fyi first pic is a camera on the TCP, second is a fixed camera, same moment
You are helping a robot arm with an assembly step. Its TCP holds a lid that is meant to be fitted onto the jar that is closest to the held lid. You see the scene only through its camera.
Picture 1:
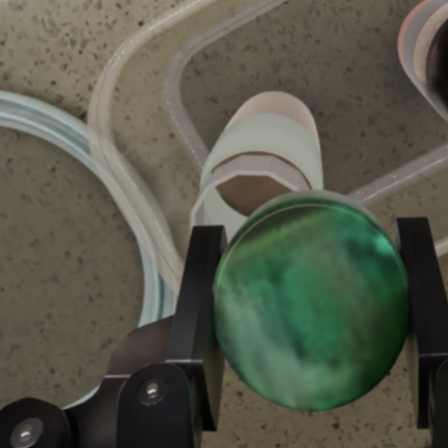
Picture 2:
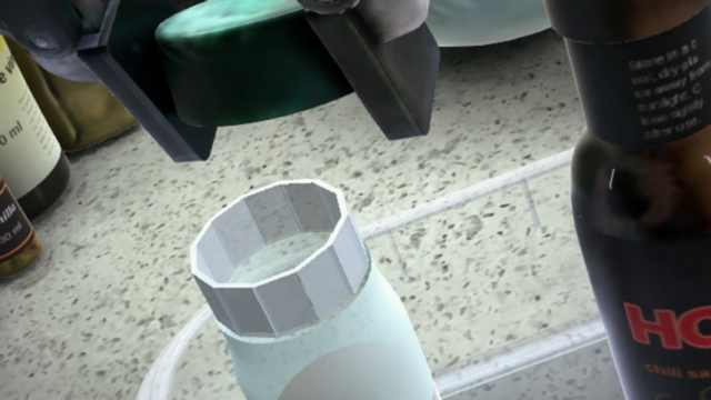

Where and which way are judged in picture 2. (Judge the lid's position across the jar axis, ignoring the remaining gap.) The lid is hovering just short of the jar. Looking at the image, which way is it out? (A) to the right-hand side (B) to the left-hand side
A
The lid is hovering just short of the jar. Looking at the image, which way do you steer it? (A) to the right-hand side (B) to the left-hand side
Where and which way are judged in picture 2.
B
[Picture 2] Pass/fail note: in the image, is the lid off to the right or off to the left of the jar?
Off to the right
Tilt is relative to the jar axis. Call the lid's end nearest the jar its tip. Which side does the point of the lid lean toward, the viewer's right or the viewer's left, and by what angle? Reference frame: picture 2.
The viewer's left, 8°
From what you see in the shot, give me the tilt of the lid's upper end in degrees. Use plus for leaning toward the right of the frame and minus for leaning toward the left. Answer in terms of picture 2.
8°
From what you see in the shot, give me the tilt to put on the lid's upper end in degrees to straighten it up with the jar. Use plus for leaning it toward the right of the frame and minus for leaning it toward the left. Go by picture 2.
-8°
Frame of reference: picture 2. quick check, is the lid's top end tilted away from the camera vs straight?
yes
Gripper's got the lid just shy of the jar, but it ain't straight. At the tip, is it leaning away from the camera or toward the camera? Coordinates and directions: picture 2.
Toward
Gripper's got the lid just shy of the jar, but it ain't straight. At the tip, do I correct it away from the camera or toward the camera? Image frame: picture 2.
Away
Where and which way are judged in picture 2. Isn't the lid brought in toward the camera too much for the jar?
Yes
